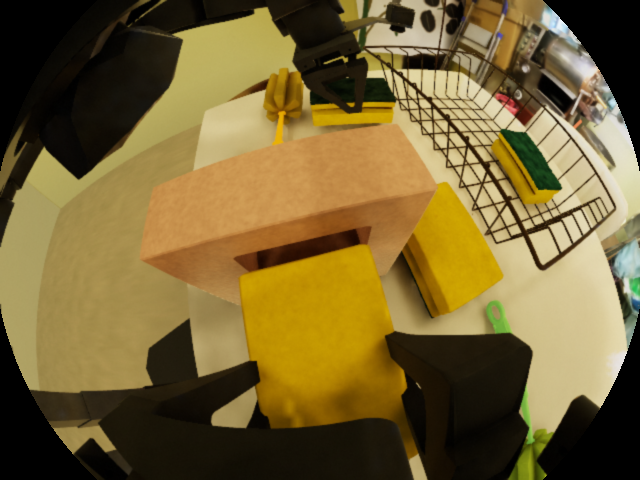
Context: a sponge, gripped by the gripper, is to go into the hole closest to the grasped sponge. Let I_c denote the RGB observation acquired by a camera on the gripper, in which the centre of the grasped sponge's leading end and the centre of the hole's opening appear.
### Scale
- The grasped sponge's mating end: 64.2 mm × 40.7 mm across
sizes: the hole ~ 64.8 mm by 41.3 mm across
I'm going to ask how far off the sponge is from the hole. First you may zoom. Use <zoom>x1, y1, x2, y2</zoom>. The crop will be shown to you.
<zoom>130, 150, 460, 480</zoom>
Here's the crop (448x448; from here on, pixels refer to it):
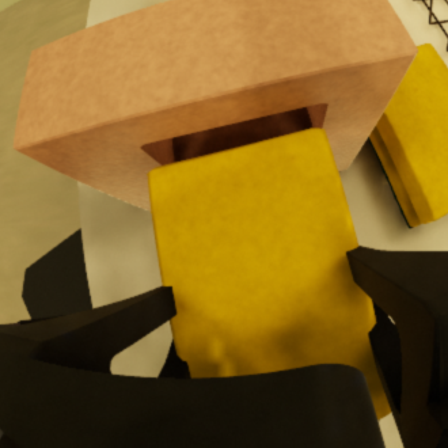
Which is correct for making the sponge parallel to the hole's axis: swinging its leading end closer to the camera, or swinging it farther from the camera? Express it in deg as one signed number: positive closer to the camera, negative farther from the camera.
-1.1
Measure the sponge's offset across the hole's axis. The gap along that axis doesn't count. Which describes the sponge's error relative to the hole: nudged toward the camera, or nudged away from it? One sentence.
It's nudged away from the camera.
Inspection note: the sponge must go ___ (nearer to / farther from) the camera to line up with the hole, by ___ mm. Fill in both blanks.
Nearer to, 6.0 mm
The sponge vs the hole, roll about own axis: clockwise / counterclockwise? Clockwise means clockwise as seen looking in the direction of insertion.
counterclockwise
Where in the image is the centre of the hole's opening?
(240, 146)
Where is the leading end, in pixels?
(242, 161)
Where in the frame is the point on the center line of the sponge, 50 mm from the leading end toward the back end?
(269, 289)
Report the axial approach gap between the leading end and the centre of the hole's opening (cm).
0.42 cm
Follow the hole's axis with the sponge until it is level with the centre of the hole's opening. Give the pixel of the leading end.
(240, 152)
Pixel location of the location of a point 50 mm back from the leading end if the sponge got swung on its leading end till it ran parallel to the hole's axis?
(270, 289)
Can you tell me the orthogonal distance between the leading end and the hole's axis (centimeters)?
0.60 cm
